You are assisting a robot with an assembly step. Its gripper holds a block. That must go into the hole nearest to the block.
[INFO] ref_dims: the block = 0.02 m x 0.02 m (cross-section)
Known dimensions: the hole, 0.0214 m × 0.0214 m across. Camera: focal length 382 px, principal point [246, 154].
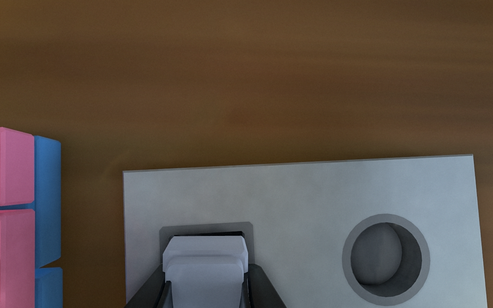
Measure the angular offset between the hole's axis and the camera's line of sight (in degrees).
13°
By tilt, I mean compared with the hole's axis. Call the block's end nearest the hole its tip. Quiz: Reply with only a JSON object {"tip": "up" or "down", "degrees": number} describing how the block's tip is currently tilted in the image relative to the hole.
{"tip": "up", "degrees": 5}
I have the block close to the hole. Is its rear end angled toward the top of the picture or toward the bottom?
Bottom
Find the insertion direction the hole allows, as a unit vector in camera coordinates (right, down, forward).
[-0.07, 0.08, 0.99]
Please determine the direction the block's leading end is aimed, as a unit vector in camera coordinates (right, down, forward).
[-0.07, -0.01, 1.00]
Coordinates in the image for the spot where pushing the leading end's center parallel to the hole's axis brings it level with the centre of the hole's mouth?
[207, 270]
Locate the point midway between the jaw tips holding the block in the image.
[206, 285]
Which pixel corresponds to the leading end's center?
[207, 271]
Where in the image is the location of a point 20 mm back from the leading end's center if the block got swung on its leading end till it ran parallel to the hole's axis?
[204, 292]
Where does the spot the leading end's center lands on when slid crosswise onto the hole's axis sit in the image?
[208, 273]
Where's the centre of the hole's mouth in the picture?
[208, 271]
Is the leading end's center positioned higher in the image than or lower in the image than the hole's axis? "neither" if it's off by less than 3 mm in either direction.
neither
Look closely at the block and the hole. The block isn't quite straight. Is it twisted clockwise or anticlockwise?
clockwise
